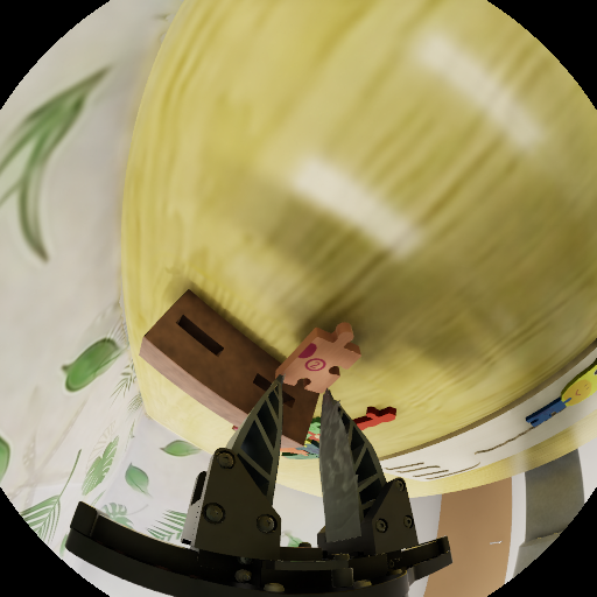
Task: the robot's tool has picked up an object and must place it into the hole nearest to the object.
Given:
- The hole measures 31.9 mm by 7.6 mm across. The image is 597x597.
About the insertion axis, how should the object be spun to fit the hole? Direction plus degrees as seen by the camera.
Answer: CW 14°
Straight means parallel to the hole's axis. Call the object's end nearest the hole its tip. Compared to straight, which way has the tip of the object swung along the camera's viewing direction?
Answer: Toward the camera
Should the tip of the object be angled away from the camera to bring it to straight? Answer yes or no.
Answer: yes
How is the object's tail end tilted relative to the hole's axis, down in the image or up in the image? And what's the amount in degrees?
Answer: up, 14°
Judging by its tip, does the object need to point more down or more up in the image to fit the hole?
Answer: up
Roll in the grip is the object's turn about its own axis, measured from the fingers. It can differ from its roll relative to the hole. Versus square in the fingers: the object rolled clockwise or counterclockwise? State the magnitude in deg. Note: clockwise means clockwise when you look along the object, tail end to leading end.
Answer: counterclockwise, 7°
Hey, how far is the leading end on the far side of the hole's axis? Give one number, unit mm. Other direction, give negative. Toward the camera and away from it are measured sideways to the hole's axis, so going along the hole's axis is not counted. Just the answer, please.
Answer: 0.4
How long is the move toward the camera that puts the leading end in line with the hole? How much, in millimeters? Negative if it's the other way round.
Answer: 0.4
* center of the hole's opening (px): (274, 391)
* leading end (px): (299, 383)
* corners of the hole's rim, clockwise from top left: (257, 372), (295, 399), (292, 408), (252, 382)
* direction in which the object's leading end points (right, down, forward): [-0.52, 0.69, 0.50]
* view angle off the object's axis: 45°
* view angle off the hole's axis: 36°
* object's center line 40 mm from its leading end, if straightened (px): (353, 359)
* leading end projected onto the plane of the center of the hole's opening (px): (275, 392)
